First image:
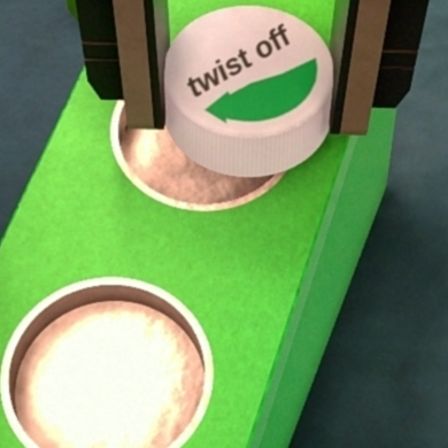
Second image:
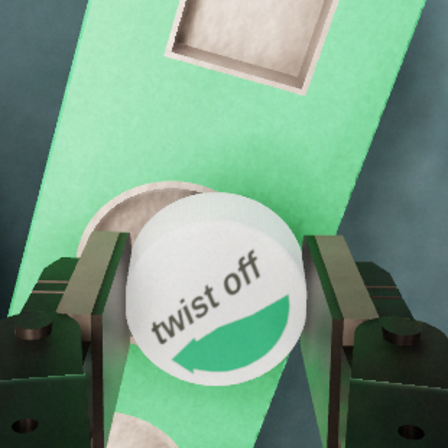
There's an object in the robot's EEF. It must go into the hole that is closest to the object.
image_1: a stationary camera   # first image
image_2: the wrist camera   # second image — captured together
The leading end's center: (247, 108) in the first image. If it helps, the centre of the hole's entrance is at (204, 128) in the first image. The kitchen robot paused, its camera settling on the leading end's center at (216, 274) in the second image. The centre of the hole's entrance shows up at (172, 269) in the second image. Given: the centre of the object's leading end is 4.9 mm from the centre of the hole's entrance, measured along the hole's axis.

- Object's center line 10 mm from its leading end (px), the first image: (248, 75)
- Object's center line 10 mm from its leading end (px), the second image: (216, 300)
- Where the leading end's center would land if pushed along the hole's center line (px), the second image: (215, 261)
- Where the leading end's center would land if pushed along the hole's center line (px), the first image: (247, 121)
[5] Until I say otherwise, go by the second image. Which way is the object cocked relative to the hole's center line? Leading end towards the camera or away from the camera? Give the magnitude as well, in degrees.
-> Away, 4°
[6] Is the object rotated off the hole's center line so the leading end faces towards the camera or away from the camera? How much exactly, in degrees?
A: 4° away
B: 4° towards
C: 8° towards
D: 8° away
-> A
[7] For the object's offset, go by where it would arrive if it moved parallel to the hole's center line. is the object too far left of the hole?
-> no
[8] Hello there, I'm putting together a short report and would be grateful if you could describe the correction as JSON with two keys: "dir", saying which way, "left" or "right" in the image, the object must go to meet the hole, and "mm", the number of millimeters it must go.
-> {"dir": "left", "mm": 8.3}
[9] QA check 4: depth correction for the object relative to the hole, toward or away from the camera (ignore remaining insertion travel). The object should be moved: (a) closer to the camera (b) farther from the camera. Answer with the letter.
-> b
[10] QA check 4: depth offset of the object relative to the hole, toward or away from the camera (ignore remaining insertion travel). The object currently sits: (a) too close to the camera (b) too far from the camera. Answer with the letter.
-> a
